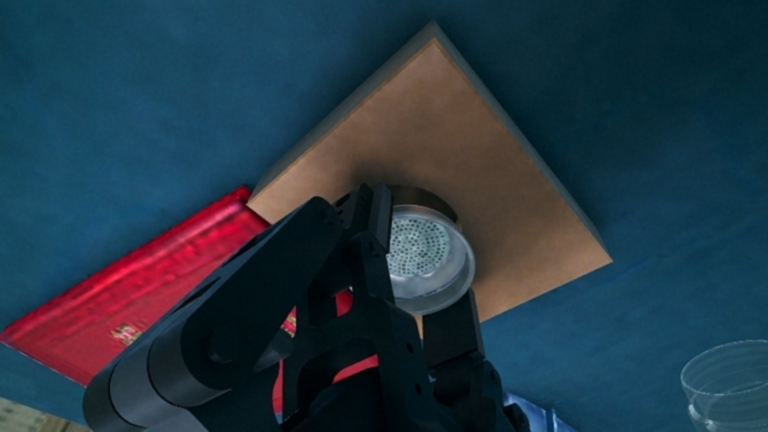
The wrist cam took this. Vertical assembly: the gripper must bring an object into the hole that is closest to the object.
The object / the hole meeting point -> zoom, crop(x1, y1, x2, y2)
crop(250, 80, 550, 380)
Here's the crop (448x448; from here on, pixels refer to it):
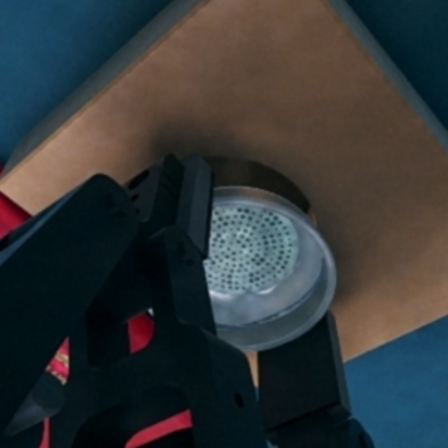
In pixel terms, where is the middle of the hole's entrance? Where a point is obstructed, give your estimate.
[221, 234]
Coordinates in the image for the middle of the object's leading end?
[235, 247]
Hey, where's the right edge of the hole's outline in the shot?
[315, 240]
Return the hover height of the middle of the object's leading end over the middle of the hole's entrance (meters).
0.0020 m
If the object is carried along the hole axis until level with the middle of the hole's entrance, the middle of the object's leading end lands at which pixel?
[236, 242]
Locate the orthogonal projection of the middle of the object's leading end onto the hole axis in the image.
[220, 239]
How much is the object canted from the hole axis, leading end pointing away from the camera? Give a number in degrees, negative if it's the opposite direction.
+4.5
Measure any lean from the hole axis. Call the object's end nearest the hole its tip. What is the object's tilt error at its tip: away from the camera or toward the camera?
The tip is off by 4.5° away from the camera.
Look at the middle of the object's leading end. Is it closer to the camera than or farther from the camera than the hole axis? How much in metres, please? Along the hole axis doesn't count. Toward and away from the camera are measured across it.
Farther, 0.0024 m
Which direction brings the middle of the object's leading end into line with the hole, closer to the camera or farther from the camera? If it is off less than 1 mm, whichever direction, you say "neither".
Closer
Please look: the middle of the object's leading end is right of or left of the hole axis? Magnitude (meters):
Right, 0.0043 m
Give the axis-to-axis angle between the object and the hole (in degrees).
4.5°
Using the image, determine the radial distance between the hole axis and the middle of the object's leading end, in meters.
0.0049 m
